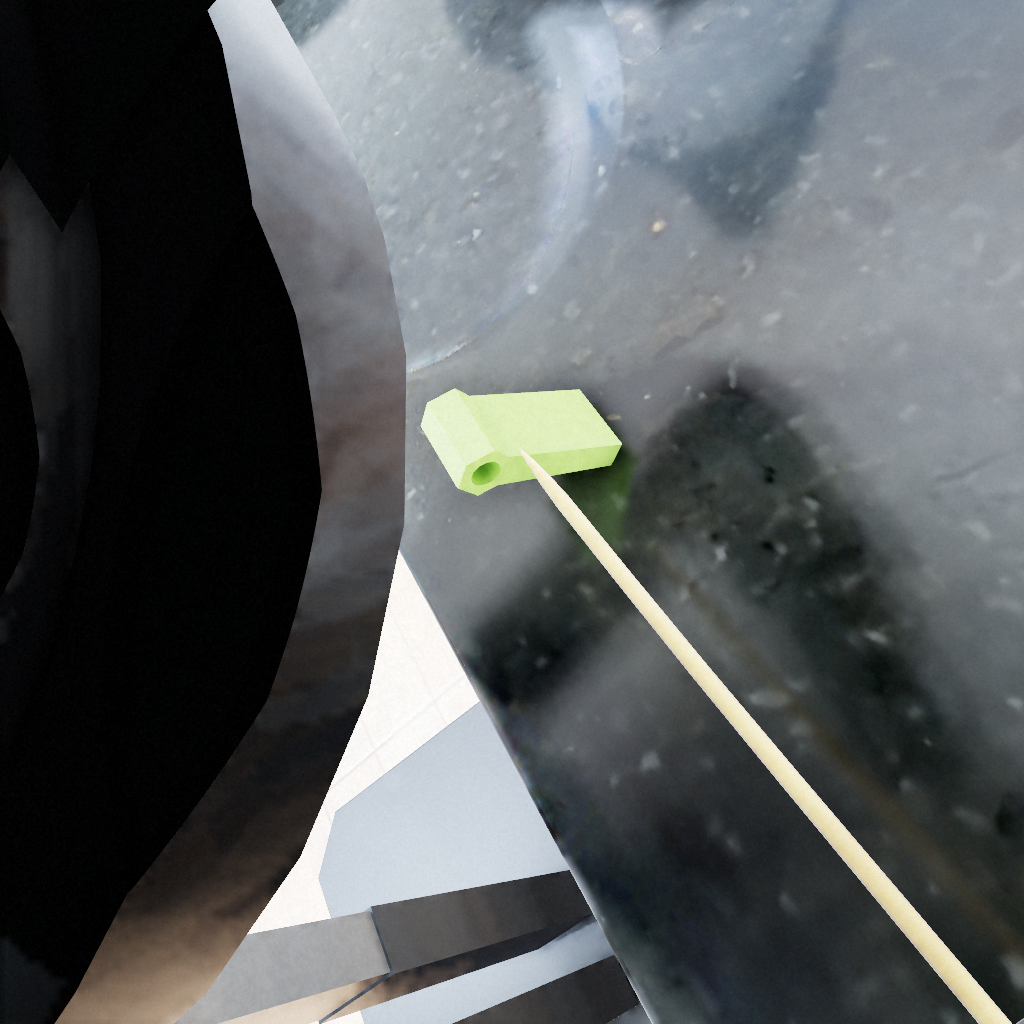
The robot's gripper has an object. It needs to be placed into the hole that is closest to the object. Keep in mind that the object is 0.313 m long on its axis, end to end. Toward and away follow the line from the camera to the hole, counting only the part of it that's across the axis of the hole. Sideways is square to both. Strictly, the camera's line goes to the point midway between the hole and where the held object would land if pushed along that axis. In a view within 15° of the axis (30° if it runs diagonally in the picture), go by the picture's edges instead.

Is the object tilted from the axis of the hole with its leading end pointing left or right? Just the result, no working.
left
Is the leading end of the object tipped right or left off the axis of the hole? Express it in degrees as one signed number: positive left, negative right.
+5
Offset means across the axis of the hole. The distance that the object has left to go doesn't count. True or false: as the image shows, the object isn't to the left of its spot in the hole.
True
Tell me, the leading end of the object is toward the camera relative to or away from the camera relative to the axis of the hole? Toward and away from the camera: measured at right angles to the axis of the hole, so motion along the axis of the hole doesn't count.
toward
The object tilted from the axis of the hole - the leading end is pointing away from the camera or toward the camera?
away
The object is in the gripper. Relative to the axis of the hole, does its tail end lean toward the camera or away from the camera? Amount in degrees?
toward, 4°
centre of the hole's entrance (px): x=486, y=473
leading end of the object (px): x=521, y=450
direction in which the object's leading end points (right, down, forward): [-0.49, -0.64, 0.58]
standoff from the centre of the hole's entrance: 6.5 mm
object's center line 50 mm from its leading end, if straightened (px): x=614, y=588
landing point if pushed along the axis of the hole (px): x=510, y=435
